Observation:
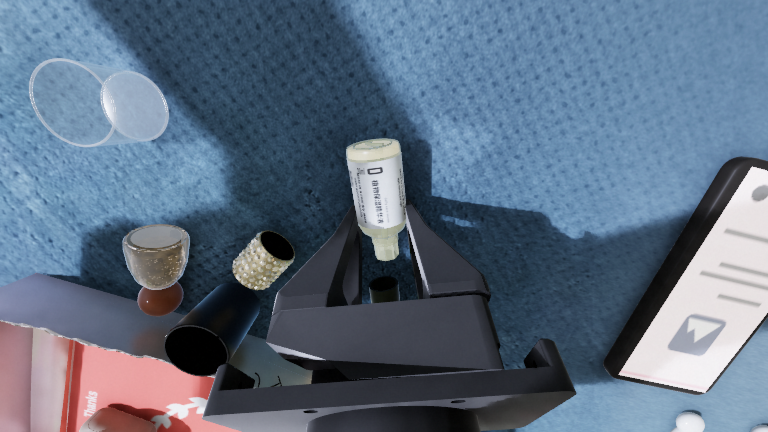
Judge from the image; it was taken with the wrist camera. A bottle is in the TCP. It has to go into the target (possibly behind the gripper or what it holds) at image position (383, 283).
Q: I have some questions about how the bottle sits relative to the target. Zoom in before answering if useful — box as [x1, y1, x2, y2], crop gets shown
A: [330, 140, 490, 300]
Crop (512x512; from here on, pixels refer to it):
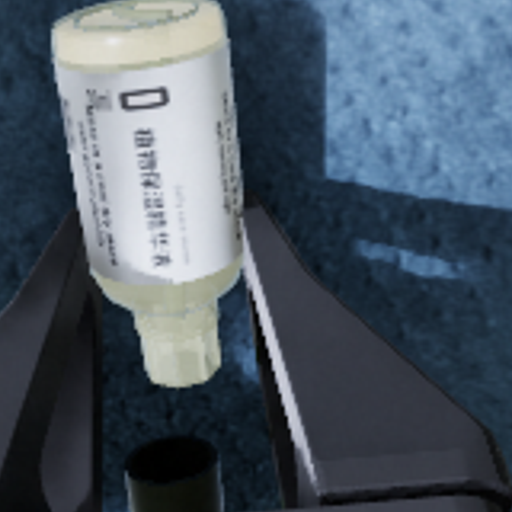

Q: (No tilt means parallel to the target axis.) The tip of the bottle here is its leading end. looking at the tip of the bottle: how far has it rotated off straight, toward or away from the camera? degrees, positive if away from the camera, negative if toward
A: +7°

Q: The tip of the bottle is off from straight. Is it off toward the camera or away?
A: away

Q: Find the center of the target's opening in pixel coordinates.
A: (170, 459)

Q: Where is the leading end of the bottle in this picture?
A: (183, 366)

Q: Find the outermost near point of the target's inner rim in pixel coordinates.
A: (173, 481)

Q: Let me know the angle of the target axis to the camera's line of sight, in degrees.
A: 59°

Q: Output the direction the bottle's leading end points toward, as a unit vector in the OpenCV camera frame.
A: [0.12, 0.90, 0.42]

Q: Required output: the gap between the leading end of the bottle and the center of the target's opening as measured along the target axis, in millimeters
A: 19.8 mm

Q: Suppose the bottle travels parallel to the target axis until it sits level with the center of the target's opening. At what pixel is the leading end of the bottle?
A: (195, 460)

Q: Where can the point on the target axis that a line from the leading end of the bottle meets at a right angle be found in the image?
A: (157, 366)
